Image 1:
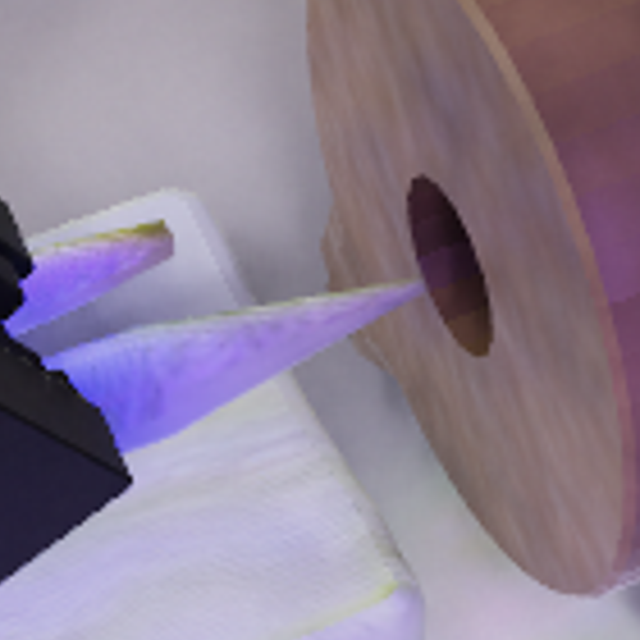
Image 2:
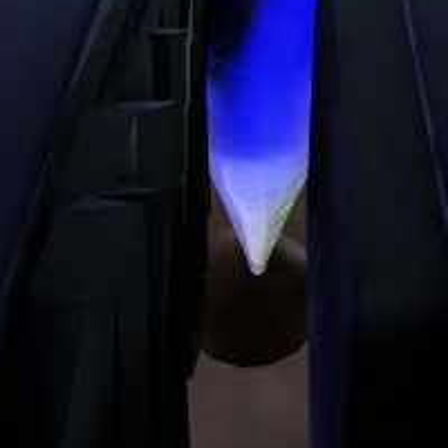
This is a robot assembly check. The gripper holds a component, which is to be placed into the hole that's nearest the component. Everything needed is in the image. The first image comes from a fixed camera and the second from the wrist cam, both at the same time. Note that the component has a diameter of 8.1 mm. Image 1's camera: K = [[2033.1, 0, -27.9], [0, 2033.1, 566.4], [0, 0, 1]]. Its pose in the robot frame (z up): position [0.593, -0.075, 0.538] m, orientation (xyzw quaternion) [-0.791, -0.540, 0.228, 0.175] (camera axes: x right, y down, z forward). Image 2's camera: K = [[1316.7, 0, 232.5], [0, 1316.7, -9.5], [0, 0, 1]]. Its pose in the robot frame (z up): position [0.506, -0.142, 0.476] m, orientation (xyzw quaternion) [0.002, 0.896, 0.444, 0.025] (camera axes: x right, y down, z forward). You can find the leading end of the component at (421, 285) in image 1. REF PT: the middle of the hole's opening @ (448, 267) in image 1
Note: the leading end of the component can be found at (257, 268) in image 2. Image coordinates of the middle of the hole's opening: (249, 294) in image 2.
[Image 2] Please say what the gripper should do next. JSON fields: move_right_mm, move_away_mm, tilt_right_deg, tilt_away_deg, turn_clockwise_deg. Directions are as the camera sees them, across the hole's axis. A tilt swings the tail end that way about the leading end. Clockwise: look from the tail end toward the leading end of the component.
{"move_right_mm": -0.8, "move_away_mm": -1.7, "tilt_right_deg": -1, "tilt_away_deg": 0, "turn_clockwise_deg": 0}
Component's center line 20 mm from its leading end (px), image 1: (152, 382)
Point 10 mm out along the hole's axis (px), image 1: (314, 318)
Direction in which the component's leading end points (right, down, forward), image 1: [0.94, -0.34, 0.02]
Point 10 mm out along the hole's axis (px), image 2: (247, 243)
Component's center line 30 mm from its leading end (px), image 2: (259, 80)
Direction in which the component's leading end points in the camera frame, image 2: [0.01, 0.60, 0.80]
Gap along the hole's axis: 0.0017 m
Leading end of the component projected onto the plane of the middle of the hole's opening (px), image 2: (257, 276)
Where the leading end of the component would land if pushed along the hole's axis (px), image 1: (443, 276)
